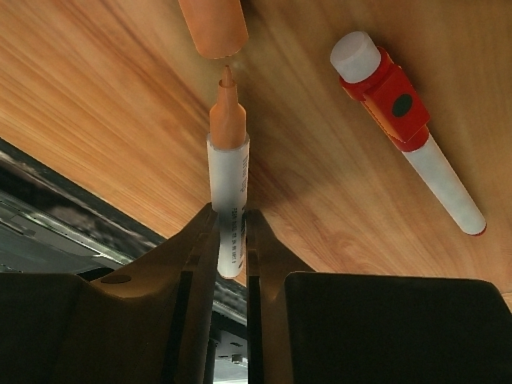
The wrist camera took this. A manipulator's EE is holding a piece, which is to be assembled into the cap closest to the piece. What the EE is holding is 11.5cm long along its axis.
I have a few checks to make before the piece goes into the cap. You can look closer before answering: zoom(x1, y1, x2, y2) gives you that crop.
zoom(140, 0, 320, 180)
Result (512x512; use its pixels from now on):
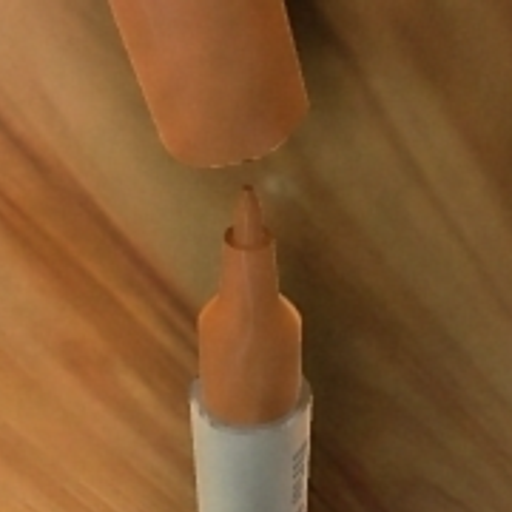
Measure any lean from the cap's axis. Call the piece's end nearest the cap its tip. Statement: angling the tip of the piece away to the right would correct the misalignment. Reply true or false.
false
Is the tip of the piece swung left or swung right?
It's swung right.
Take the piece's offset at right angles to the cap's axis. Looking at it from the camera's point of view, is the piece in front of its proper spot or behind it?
front
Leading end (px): (247, 187)
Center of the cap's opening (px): (235, 124)
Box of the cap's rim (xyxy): [174, 86, 298, 165]
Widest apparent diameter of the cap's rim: 129 px
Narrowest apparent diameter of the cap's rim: 69 px
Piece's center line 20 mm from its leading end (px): (250, 361)
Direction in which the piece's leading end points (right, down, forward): [0.05, -0.60, -0.79]
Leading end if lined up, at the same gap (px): (250, 172)
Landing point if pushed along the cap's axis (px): (232, 139)
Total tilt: 15°
